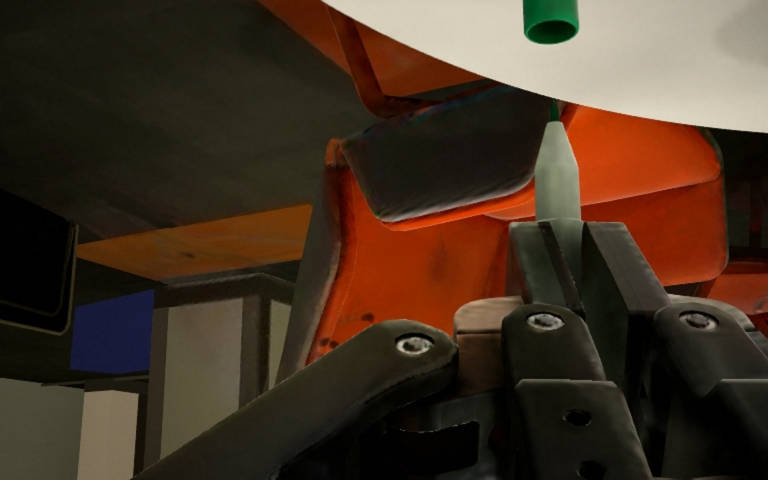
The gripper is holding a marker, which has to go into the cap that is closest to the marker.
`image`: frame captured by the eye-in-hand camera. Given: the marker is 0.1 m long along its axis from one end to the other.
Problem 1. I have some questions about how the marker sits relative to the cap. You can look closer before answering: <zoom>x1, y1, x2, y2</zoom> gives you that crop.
<zoom>370, 0, 700, 330</zoom>
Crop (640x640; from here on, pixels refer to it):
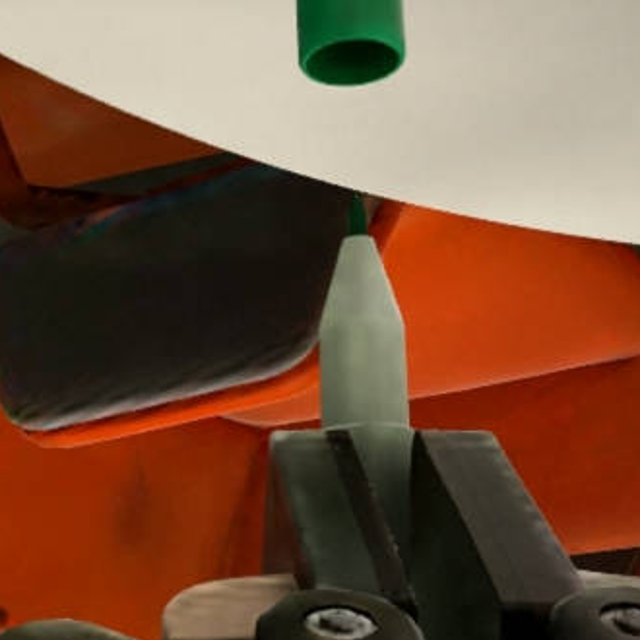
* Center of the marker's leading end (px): [356, 191]
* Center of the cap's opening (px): [352, 62]
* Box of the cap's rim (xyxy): [305, 39, 398, 84]
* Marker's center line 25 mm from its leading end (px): [365, 435]
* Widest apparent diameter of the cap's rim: 94 px
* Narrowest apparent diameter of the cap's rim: 44 px
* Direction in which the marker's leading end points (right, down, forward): [0.00, -0.98, 0.18]
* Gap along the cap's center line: 13.3 mm
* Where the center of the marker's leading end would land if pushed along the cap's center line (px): [350, 71]

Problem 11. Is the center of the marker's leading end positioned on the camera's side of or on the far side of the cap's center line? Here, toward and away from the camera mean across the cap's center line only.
Far side

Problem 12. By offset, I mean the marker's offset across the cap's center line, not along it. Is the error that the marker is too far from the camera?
Yes

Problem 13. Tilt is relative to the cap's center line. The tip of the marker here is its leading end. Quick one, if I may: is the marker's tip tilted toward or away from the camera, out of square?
Toward

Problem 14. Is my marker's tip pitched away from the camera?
No.

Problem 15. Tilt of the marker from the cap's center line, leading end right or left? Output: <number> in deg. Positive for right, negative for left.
0
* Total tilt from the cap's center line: 5°
